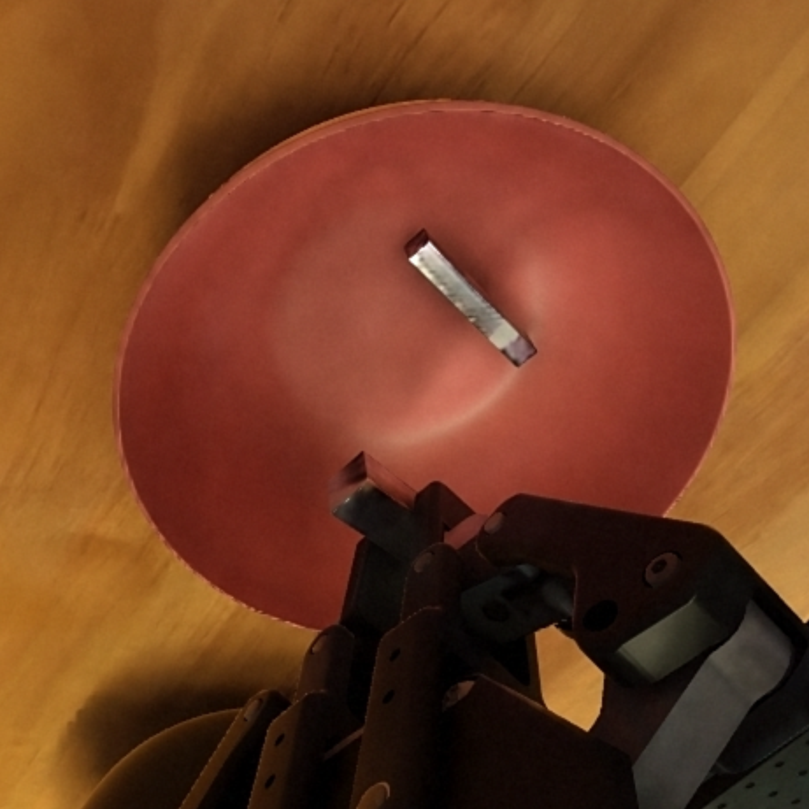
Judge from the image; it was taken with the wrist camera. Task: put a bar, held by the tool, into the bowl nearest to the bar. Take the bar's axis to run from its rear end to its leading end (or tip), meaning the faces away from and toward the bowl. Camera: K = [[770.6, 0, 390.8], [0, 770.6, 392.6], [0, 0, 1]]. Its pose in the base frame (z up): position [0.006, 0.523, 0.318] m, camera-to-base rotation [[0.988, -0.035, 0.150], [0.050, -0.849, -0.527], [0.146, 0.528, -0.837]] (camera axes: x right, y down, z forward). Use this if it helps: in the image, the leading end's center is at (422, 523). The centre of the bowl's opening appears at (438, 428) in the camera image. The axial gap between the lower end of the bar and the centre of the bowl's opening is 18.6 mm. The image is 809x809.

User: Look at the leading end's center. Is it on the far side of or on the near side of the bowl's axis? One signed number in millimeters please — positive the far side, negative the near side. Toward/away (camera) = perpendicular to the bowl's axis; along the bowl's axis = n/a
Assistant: 14.5

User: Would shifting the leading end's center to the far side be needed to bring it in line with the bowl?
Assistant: No

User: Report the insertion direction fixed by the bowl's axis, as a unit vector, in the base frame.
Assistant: [0.00, 0.00, -1.00]

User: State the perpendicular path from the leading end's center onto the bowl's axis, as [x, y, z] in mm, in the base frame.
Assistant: [6.6, 17.4, 0.0]

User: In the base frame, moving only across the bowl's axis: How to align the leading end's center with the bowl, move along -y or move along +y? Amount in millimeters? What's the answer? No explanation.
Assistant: +y, 17.4 mm

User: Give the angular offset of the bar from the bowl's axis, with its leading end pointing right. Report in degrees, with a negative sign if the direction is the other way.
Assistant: 0.9

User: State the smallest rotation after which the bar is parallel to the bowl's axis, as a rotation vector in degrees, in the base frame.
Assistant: [0, 1, 0]

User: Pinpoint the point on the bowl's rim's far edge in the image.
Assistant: (493, 622)

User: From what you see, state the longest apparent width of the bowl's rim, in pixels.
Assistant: 621 px

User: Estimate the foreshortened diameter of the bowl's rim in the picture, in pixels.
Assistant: 509 px

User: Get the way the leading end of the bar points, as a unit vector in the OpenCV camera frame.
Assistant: [-0.13, -0.53, 0.84]

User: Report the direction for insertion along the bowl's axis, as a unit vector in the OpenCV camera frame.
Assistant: [-0.15, -0.53, 0.84]

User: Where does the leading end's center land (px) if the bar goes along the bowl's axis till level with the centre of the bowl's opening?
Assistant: (410, 479)

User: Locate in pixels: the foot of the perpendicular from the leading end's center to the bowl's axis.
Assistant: (452, 469)
